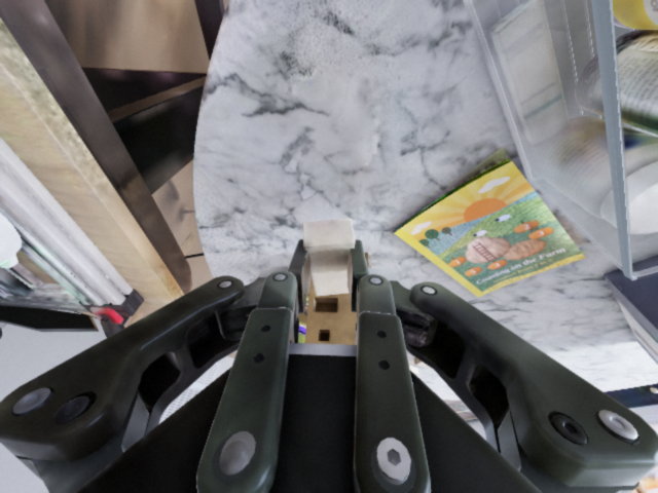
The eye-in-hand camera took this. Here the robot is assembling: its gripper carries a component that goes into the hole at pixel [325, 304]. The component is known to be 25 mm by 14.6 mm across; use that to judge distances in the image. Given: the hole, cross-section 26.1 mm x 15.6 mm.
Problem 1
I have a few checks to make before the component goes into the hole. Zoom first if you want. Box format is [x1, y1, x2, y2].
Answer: [260, 200, 400, 340]
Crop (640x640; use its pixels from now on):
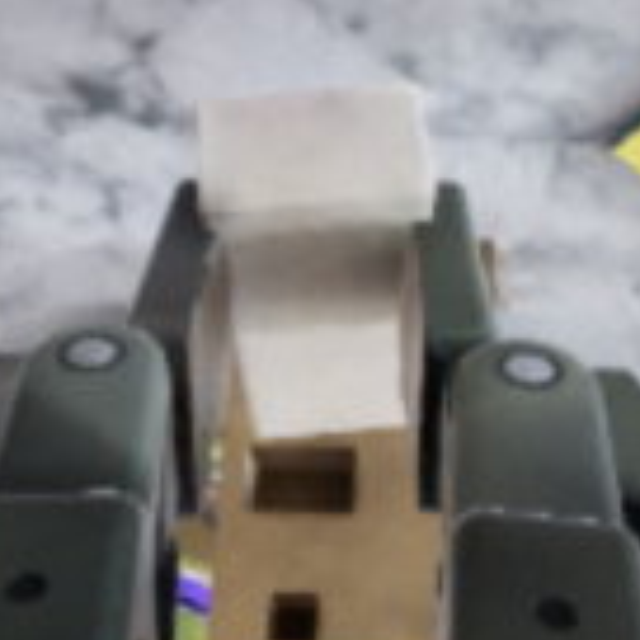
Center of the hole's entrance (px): (299, 479)
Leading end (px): (328, 391)
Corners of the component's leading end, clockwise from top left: (250, 358), (397, 344), (408, 426), (256, 441)
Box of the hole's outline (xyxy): [242, 445, 356, 514]
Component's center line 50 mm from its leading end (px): (318, 253)
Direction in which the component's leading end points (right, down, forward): [0.03, 0.49, 0.87]
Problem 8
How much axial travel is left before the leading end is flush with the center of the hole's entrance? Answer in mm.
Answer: Can't tell exactly from this far: roughly 62 to 90 mm. A closer look would help.
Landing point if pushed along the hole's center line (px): (347, 511)
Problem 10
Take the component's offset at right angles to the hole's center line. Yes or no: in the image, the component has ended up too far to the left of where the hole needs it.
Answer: No
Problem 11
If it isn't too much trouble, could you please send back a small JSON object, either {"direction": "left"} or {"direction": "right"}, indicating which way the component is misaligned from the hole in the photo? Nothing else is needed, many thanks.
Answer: {"direction": "right"}
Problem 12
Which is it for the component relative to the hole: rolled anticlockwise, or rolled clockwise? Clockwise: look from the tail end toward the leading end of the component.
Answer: Anticlockwise
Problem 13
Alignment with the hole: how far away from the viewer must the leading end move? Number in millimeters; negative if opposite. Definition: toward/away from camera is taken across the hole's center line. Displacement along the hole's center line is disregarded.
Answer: +10.0
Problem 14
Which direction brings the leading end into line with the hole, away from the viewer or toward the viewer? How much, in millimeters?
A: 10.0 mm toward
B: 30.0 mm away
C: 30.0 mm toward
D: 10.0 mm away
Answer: D
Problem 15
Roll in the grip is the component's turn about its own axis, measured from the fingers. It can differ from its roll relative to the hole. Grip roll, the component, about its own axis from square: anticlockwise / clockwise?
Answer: Anticlockwise
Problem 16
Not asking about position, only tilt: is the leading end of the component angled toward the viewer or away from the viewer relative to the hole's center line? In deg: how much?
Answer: 0 deg
